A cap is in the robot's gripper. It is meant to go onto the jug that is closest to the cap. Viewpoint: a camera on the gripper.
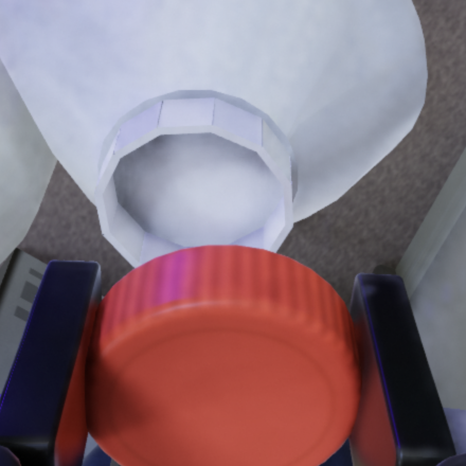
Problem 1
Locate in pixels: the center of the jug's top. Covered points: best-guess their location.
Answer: [194, 209]
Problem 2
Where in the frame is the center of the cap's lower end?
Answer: [223, 341]
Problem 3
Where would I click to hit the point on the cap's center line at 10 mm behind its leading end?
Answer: [222, 393]
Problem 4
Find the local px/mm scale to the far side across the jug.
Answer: 4.7
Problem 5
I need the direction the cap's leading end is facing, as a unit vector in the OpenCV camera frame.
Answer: [-0.03, -0.55, 0.84]
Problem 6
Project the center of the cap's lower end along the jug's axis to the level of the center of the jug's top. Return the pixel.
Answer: [228, 243]
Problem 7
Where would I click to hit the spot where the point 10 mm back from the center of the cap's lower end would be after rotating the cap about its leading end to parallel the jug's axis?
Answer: [221, 393]
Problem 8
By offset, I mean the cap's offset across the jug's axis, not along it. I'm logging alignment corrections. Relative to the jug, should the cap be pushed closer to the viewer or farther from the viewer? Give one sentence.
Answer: It should be pushed closer to the viewer.
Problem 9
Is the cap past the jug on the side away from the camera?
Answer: Yes
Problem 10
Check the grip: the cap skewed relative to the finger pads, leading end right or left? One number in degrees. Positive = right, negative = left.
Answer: 0
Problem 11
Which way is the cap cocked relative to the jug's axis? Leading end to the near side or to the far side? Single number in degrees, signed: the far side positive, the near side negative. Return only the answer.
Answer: 0
